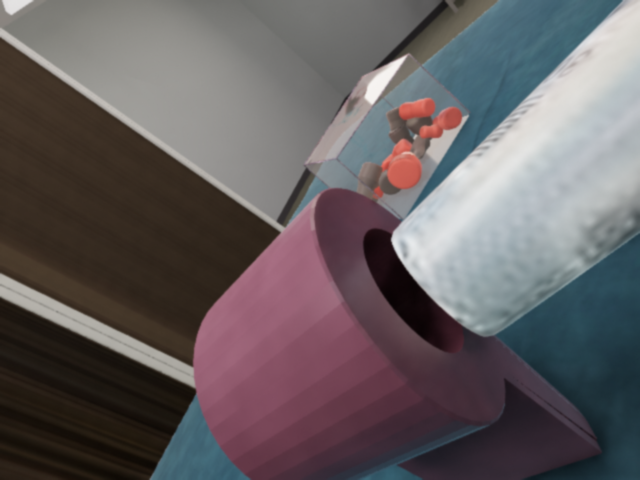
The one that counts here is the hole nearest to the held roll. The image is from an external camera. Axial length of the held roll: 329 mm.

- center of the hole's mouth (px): (414, 284)
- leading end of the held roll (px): (436, 283)
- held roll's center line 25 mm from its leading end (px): (516, 214)
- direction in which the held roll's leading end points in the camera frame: [-0.64, 0.69, 0.34]
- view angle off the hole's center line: 69.3°
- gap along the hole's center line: 4.2 mm
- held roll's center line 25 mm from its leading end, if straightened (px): (524, 221)
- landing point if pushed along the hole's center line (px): (424, 292)
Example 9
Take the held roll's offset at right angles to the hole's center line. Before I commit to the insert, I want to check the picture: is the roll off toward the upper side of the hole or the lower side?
It's off toward the lower side in the picture.
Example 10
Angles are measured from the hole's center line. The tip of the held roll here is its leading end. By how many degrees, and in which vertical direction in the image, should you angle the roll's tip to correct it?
5.7° up
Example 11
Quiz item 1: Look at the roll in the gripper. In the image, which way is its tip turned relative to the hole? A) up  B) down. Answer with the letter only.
B
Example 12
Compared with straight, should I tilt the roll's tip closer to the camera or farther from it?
Farther from the camera.
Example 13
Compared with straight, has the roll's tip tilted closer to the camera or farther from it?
Closer to the camera.
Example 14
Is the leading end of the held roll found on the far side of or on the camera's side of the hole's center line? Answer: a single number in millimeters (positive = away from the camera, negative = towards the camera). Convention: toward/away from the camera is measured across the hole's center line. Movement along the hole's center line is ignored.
2.2
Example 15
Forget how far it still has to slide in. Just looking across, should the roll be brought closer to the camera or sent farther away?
closer
